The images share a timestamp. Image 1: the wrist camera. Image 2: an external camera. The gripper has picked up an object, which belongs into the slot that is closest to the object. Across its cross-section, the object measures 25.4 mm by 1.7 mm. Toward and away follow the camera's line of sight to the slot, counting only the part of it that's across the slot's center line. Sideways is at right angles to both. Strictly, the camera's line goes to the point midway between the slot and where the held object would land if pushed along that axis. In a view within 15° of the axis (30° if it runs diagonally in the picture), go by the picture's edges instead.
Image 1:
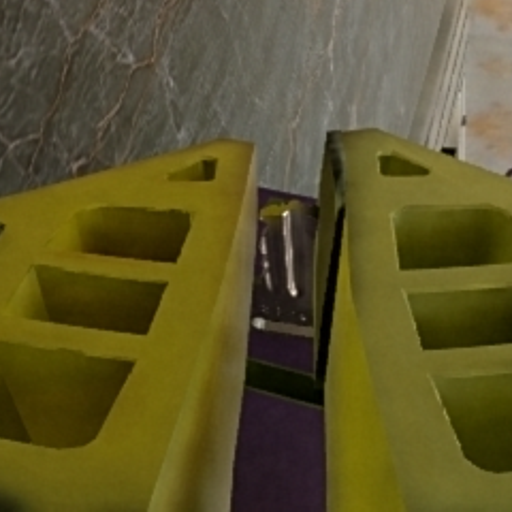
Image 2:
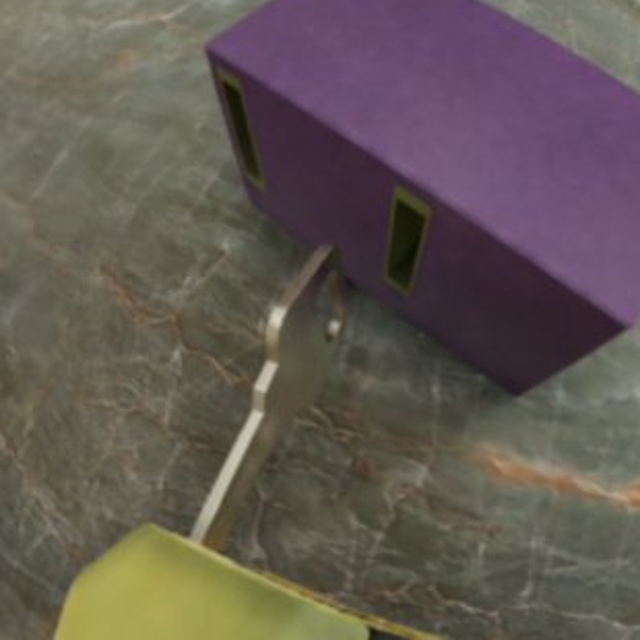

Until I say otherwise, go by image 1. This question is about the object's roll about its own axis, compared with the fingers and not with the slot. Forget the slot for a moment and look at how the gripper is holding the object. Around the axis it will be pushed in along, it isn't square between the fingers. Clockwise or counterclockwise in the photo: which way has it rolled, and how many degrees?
clockwise, 9 degrees

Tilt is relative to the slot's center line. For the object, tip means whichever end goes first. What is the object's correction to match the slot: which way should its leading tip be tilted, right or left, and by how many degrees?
Right, 2 degrees

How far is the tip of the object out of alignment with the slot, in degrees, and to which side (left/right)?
2 degrees, left

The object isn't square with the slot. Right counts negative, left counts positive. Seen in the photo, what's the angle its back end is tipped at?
-2°

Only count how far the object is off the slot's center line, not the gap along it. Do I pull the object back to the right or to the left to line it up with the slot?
left

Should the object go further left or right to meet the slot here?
left

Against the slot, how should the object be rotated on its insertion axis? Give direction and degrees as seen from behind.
Clockwise 11°

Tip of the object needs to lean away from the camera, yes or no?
No
